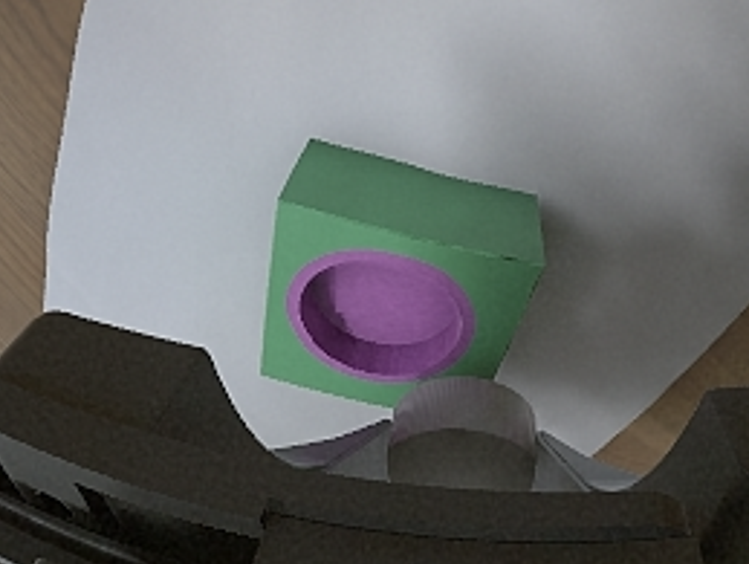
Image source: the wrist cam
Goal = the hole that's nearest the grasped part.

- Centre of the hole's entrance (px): (379,322)
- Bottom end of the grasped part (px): (467,424)
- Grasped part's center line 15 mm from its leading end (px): (464,467)
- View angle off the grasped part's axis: 49 degrees
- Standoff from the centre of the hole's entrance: 9.2 mm
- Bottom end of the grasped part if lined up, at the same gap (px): (374,349)
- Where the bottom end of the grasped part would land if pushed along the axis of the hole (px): (468,397)
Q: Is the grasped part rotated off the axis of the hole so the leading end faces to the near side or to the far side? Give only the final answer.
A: Far side
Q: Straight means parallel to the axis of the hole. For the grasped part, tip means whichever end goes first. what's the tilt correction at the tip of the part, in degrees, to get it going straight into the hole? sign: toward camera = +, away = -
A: +5°
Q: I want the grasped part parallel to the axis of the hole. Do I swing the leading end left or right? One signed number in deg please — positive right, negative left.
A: -2
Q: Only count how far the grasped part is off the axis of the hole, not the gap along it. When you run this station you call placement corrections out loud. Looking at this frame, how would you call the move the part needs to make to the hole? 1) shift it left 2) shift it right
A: 1
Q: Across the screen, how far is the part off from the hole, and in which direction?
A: 24.5 mm to the right
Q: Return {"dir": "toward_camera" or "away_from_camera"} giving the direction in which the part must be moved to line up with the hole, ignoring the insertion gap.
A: {"dir": "toward_camera"}
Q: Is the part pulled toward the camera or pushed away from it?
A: pushed
